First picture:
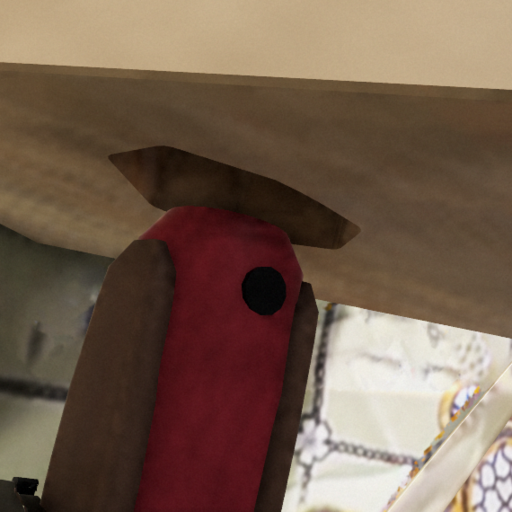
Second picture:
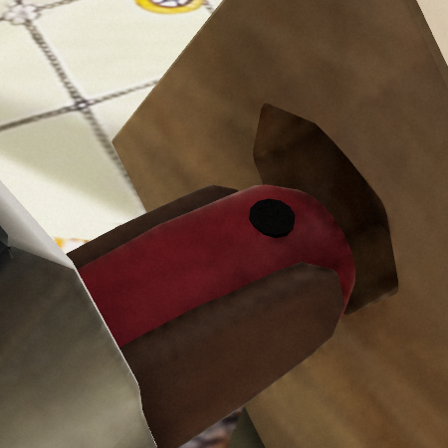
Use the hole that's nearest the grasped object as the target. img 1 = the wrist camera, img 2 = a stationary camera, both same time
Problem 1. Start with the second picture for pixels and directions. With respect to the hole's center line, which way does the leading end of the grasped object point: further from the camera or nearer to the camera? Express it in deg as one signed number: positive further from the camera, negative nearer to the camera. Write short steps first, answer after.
If it were straight, the grasped object would be seen about 65° from end-on
It's seen about 61° from end-on
Its rear end leans 65 - 61 = 4° nearer to the camera, so its leading end points further from the camera
=> 4
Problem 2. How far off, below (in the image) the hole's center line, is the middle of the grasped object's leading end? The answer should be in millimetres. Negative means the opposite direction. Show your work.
Leading end at (320, 241), hole at (319, 212)
Gap along the axis ≈ 1.2 mm
Pushed straight in, it lands at (326, 238)
Its miss has a component of 25.8 px toward the bottom of the picture
Scale that way ≈ 6.64 px/mm
Offset = 25.8 / 6.64 = 3.9 mm
=> 3.9
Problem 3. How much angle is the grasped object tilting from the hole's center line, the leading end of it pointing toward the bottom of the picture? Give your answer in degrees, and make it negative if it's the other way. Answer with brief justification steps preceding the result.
Leading end at (320, 241)
30 mm back along its center line: (149, 340)
If it were straight, that would be at (142, 334)
The difference has a component of 7.8 px toward the bottom of the picture
At about 7.45 px/mm, that's 7.8 / 7.45 = 1.0 mm
Its rear end leans asin(1.0 / 30) = 2° that way, so its leading end points toward the top of the picture
=> -2
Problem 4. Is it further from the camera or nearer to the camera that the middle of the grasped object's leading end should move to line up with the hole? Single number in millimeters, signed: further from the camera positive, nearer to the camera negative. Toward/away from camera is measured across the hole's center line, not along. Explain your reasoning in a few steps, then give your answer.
The second picture: leading end at (320, 241), hole at (319, 212)
The first picture: leading end at (229, 220), hole at (231, 204)
Let g be the gap along the axis, d the offset away from the second picture's camera, and s the offset downward in the second picture
s ≈ 3.9 mm
In the second picture it looks 1.9 mm out along the axis: 0.9 g + 0.44 d - 0.01 s = 1.9
In the first picture it looks 0.4 mm across the axis (right is positive): -0.86 d + 0.52 s = 0.4
Solving: g = 1.2 mm, d = 1.9 mm
=> -1.9
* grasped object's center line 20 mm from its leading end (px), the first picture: (197, 361)
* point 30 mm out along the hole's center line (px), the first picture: (163, 428)
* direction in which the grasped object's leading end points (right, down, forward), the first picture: [0.20, -0.92, 0.33]
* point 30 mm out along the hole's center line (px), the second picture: (139, 303)
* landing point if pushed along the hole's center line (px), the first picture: (231, 213)
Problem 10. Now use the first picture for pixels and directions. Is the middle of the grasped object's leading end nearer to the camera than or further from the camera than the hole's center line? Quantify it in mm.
4.3 mm further
